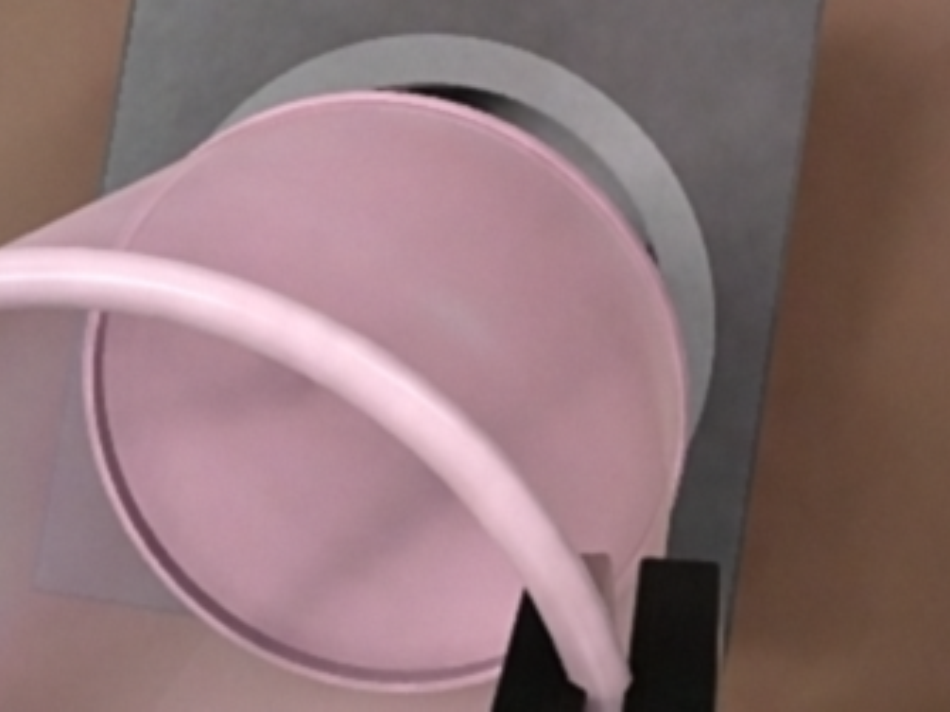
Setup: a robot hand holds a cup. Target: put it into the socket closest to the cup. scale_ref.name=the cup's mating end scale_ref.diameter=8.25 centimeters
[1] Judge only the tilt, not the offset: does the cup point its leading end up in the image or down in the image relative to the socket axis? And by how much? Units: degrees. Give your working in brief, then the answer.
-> Leading end at [385, 391]
50 mm back along its center line: [268, 555]
If it were straight, that would be at [328, 463]
The difference has a component of 94.5 px down in the image
At about 9.57 px/mm, that's 94.5 / 9.57 = 9.9 mm
Its back end leans asin(9.9 / 50) = 11° that way, so its leading end points up in the image
Final answer: 11 degrees up
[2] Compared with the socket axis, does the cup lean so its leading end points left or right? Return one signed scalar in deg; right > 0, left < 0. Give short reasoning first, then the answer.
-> Leading end at [385, 391]
50 mm back along its center line: [268, 555]
If it were straight, that would be at [328, 463]
The difference has a component of 60.6 px left
At about 9.45 px/mm, that's 60.6 / 9.45 = 6.4 mm
Its back end leans asin(6.4 / 50) = 7° that way, so its leading end points right
Final answer: 7
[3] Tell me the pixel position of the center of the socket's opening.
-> [427, 322]
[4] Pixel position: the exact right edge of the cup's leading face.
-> [691, 405]
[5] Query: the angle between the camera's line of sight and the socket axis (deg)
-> 8
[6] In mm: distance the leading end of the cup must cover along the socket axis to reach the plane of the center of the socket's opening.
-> Can't tell exactly when looking along the axis: about 66 to 98 mm. A look from the side would help.
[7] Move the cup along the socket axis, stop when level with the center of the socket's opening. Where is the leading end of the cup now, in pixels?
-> [435, 330]
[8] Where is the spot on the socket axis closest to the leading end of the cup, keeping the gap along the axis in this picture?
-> [376, 381]
